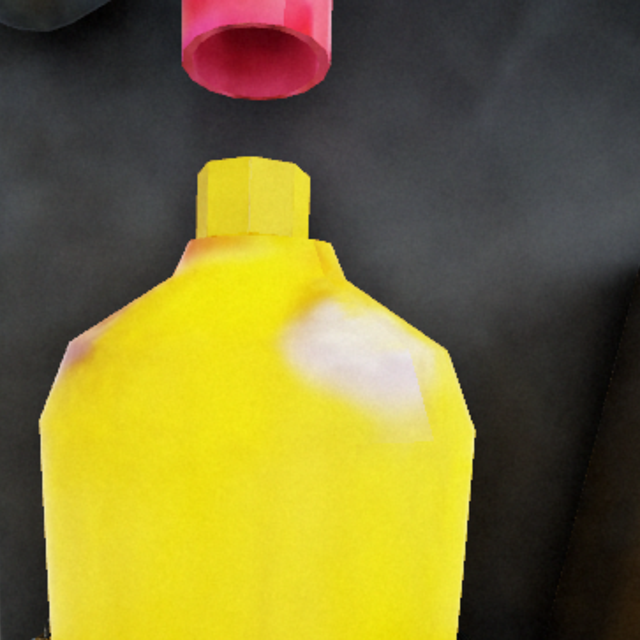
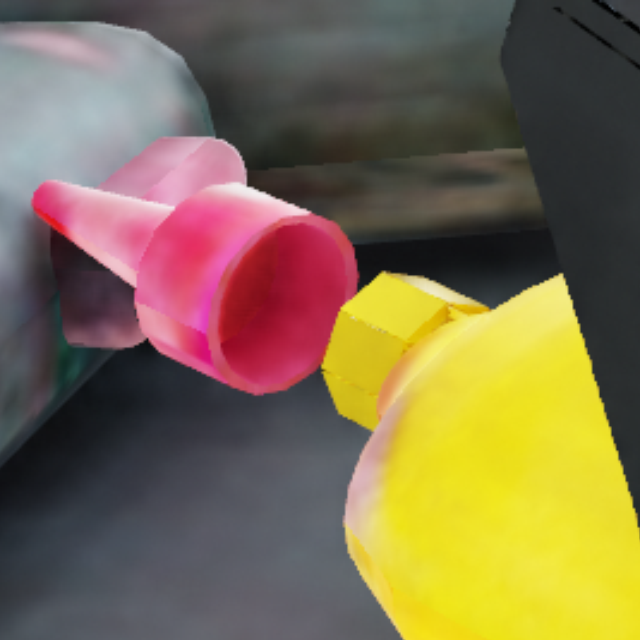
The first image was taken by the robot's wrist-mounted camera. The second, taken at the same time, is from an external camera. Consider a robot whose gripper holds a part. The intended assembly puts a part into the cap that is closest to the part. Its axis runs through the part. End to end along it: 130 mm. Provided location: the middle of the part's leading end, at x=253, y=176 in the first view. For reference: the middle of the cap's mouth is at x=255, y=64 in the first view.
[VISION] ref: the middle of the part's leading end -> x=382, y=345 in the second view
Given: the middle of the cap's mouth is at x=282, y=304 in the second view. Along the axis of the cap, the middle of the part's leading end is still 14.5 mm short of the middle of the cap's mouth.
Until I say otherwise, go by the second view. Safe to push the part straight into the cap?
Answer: Yes. It's lined up and straight, so guide it straight in.

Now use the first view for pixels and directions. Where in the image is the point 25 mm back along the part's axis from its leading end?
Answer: x=249, y=360

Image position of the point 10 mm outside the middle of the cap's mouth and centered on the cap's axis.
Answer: x=252, y=143

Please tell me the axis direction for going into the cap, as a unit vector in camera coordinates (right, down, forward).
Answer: [0.04, -0.99, -0.13]

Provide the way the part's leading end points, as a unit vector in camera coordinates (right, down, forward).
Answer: [0.03, -0.99, -0.13]

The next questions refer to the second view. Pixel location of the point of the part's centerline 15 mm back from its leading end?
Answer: x=490, y=398

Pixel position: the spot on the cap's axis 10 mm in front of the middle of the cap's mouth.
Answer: x=348, y=337

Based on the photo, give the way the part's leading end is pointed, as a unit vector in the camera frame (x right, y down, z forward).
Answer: [-0.63, -0.35, 0.69]

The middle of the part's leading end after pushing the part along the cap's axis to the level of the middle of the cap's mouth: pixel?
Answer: x=284, y=298

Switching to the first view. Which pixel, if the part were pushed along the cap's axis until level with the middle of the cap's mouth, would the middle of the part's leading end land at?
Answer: x=257, y=62

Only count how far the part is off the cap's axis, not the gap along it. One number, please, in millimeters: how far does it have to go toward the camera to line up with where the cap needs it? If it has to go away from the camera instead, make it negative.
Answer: -0.6 mm

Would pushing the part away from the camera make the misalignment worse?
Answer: No

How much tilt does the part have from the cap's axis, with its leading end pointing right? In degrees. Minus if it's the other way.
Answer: -1
